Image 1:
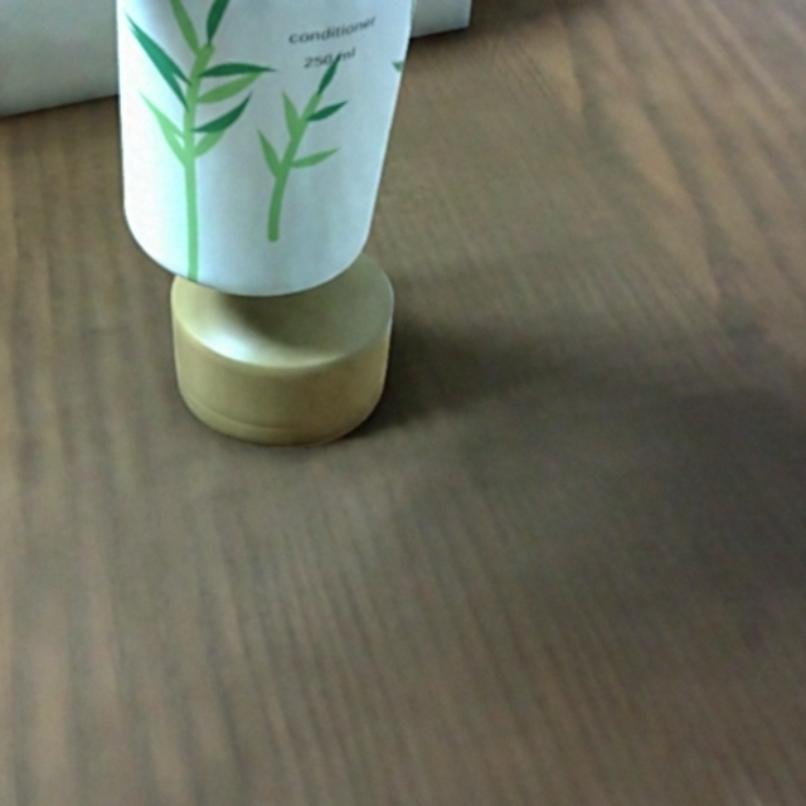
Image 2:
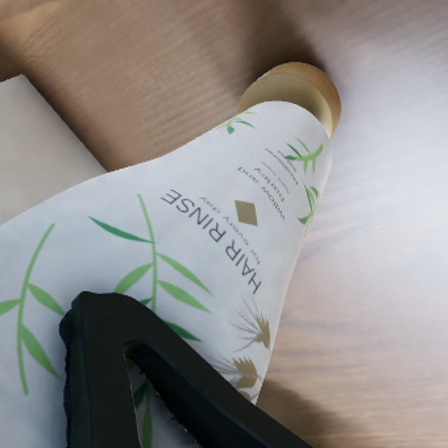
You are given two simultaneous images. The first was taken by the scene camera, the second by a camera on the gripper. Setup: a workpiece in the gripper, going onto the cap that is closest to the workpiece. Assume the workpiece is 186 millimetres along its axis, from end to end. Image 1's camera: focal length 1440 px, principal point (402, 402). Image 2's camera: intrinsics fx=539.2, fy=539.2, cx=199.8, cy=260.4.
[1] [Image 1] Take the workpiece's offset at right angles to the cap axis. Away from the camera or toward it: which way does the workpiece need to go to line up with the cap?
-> away

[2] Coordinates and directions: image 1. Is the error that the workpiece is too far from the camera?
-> No

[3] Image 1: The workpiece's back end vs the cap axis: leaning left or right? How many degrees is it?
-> Right, 4.5 degrees

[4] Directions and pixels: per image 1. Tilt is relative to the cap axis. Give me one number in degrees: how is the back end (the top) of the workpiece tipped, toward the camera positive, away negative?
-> +4.6°

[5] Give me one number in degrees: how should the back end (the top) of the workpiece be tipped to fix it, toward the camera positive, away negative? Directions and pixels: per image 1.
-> -4.6°

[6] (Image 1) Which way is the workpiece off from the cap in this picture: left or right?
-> left
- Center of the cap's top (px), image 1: (283, 292)
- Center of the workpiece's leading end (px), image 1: (248, 215)
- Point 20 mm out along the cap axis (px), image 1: (284, 216)
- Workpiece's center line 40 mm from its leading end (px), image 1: (265, 48)
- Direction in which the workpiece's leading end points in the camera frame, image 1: [-0.15, 0.66, 0.73]
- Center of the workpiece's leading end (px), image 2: (277, 155)
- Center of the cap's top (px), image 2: (282, 125)
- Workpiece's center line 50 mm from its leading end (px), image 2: (246, 195)
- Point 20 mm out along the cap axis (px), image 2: (269, 140)
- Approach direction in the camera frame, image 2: [0.39, -0.53, 0.75]
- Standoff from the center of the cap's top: 22 mm
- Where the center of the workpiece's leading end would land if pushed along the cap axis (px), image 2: (290, 138)
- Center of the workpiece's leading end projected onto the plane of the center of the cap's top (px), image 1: (248, 298)
